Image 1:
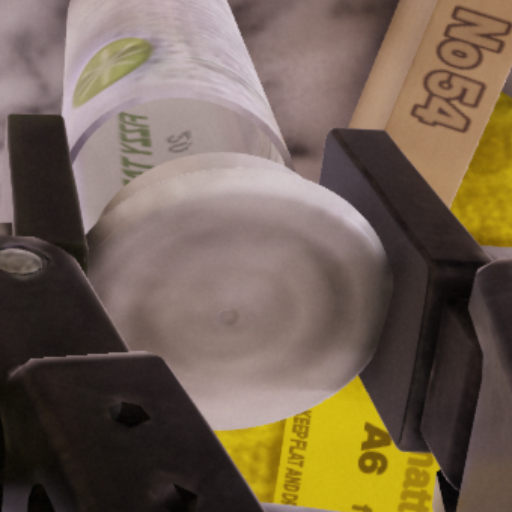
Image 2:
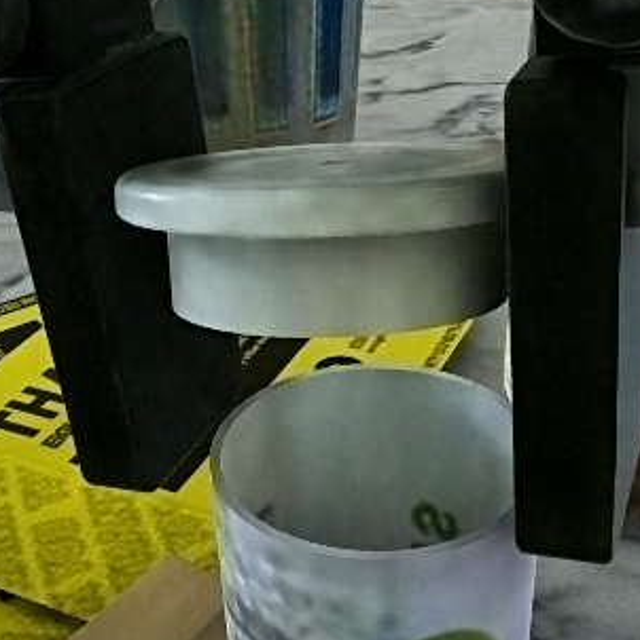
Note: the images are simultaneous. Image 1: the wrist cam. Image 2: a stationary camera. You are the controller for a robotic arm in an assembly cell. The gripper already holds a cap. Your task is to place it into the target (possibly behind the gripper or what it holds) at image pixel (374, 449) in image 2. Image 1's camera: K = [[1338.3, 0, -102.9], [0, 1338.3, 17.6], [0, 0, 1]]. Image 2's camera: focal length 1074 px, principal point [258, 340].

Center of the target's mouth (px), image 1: [177, 202]
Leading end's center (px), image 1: [210, 250]
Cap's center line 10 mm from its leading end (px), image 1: [225, 311]
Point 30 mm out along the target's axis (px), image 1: [195, 319]
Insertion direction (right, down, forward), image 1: [0.13, -0.28, 0.95]
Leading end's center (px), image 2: [338, 294]
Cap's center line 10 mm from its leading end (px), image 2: [334, 173]
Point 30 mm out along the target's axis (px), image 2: [372, 127]
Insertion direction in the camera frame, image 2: [0.06, 0.87, 0.49]
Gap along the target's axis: 15.9 mm
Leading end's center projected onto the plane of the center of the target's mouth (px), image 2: [342, 451]
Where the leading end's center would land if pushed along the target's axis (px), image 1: [199, 194]
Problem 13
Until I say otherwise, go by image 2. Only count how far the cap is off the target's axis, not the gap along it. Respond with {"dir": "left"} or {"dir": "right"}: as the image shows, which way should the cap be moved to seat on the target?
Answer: {"dir": "right"}
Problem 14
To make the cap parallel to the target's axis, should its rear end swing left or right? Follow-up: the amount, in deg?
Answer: Right, 1°
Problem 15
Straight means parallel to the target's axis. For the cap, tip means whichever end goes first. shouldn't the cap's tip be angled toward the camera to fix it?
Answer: no
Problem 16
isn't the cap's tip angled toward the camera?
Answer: yes
